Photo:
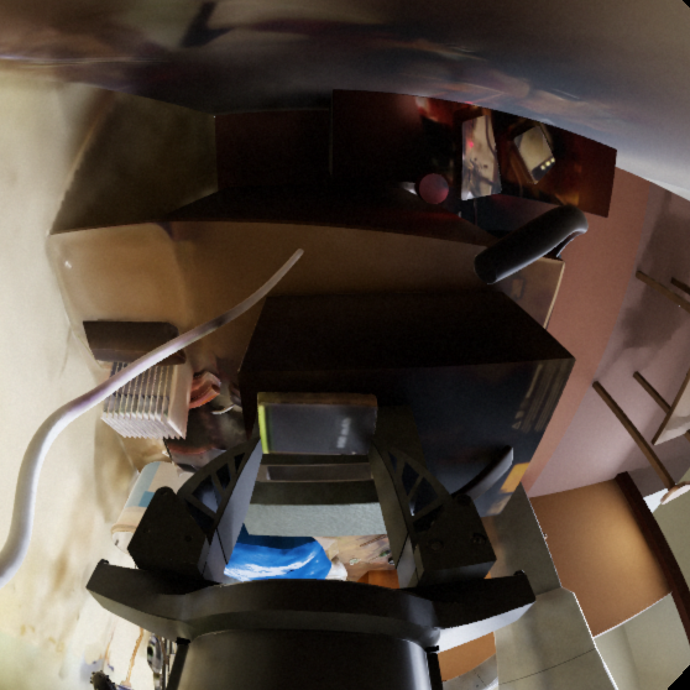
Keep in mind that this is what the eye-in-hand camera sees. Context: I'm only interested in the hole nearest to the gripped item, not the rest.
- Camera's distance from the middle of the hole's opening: 20.3 cm
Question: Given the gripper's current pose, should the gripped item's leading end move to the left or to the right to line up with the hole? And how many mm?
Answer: Right, 0.4 mm
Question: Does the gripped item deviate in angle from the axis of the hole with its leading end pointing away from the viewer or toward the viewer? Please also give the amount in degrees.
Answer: Away, 1 deg
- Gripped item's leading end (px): (317, 452)
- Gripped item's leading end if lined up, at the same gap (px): (317, 449)
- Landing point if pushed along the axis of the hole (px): (319, 475)
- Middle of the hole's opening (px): (319, 473)
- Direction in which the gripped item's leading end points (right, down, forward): [0.06, 0.86, 0.51]
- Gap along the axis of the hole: 20.7 mm
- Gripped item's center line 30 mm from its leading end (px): (314, 410)
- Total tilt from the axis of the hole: 2 deg
